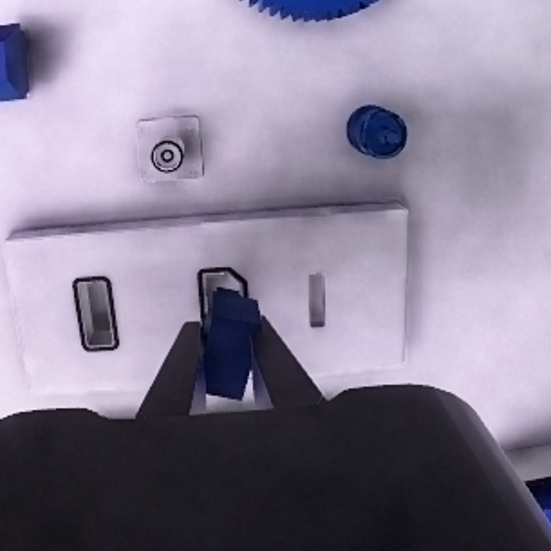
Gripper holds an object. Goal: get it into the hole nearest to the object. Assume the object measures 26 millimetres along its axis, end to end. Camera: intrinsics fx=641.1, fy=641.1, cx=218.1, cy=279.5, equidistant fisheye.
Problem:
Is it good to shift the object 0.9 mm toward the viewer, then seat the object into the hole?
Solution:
Yes. It's already straight, so go ahead.
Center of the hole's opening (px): [224, 304]
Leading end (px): [224, 316]
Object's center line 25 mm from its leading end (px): [227, 357]
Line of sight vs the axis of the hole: 21°
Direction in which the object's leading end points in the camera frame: [-0.02, -0.34, 0.94]
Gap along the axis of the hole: 6.8 mm
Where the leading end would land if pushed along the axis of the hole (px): [223, 307]
